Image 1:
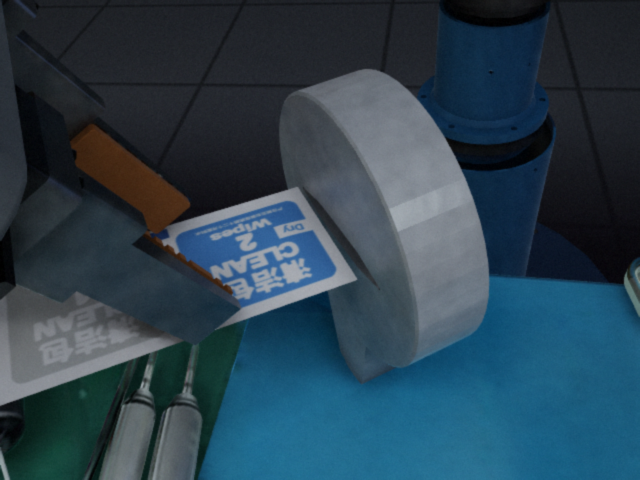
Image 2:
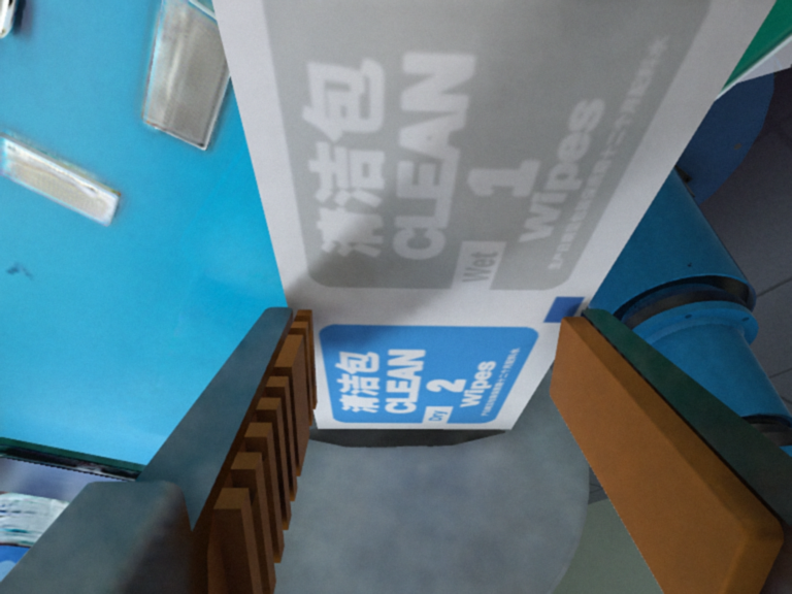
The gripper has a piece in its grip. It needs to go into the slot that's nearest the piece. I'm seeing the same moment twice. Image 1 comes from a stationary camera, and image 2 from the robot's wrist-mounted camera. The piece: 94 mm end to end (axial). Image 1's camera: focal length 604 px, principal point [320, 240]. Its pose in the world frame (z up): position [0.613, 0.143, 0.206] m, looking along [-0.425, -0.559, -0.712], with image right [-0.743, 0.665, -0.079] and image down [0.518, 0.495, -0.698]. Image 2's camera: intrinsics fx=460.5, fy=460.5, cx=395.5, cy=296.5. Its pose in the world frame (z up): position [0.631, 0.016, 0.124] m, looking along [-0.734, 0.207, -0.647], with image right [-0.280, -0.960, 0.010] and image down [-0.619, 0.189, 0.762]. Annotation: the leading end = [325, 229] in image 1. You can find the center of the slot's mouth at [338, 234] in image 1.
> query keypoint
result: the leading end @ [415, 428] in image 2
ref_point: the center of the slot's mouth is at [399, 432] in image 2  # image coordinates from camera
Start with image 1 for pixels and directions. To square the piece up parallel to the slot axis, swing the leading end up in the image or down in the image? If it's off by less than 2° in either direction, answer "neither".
up
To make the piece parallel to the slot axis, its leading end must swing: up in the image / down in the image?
up
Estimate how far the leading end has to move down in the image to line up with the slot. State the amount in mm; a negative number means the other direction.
3
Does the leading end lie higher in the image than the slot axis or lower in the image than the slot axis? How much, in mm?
higher, 3 mm
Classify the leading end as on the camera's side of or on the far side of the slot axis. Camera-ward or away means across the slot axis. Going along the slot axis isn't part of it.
far side
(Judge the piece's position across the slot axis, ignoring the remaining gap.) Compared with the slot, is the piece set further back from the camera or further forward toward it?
Further back
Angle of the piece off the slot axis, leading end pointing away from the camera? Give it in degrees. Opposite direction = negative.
0
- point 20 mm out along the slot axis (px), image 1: [277, 259]
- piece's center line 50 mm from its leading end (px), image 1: [162, 282]
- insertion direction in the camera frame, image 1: [0.89, -0.37, 0.26]
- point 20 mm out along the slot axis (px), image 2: [398, 391]
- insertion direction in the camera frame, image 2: [0.01, 0.65, 0.76]
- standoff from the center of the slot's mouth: 2 mm
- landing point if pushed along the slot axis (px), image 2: [415, 433]
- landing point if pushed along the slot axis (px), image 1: [332, 226]
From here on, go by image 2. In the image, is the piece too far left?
No
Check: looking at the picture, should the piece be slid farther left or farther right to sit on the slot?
Farther left
